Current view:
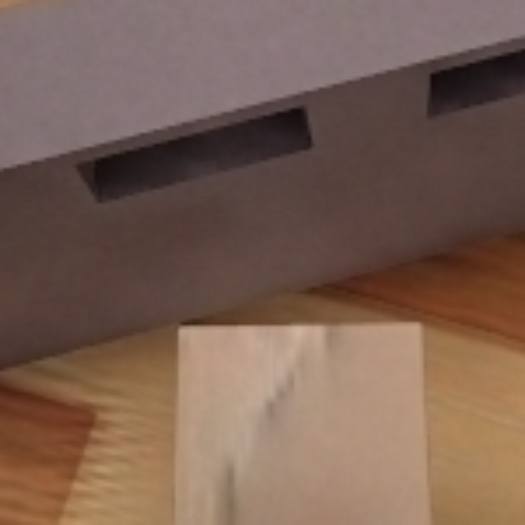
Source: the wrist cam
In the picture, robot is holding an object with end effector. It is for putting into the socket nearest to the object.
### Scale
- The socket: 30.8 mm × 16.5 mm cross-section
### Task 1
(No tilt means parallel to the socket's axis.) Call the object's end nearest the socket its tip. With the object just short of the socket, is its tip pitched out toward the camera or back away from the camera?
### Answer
Out toward the camera
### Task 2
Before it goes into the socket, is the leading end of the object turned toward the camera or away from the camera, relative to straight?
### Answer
toward
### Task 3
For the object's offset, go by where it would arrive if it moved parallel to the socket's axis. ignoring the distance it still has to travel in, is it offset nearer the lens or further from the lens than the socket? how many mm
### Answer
nearer the lens, 4 mm
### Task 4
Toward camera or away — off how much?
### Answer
4 mm toward the camera.
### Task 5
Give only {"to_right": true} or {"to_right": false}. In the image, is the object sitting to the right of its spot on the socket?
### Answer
{"to_right": true}
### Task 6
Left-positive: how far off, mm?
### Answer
-8 mm
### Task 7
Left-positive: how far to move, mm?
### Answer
8 mm
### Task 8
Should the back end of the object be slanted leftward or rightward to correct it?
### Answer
It should be slanted rightward.
